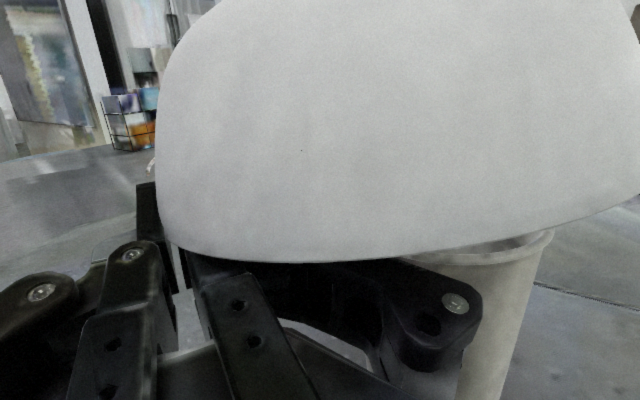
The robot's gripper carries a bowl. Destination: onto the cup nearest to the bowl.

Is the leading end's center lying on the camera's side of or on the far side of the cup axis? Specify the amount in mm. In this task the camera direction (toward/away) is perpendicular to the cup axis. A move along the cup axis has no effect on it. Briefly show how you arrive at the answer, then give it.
Leading end at [377, 170], cup at [439, 208]
Gap along the axis ≈ 23.7 mm
Pushed straight on, it lands at [378, 221]
Its miss has a component of 15.5 px towards the camera
Scale that way ≈ 0.86 px/mm
Offset = 15.5 / 0.86 = 18.0 mm
Answer: Camera's side, 18.0 mm
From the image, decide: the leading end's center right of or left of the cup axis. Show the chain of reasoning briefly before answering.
Leading end at [377, 170], cup at [439, 208]
Gap along the axis ≈ 23.7 mm
Pushed straight on, it lands at [378, 221]
Its miss has a component of 61.3 px left
Scale that way ≈ 2.25 px/mm
Offset = 61.3 / 2.25 = 27.2 mm
Answer: Left
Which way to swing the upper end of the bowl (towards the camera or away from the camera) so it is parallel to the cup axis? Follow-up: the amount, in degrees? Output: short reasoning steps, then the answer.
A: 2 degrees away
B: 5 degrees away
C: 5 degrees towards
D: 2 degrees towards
If it were straight, the bowl would be seen about 74° from end-on
It's seen about 79° from end-on
Its upper end leans 79 - 74 = 5° away from the camera, so its leading end points towards the camera
Answer: C
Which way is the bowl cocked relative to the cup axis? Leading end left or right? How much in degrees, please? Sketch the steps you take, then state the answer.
Leading end at [377, 170]
50 mm back along its center line: [360, 44]
If it were straight, that would be at [376, 41]
The difference has a component of 17.4 px left
At about 2.66 px/mm, that's 17.4 / 2.66 = 6.5 mm
Its upper end leans asin(6.5 / 50) = 7° that way, so its leading end points right
Answer: Right, 7 degrees
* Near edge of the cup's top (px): [448, 257]
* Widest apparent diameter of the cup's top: 211 px
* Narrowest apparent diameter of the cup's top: 77 px
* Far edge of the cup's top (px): [434, 179]
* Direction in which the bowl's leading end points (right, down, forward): [0.18, 0.95, 0.25]
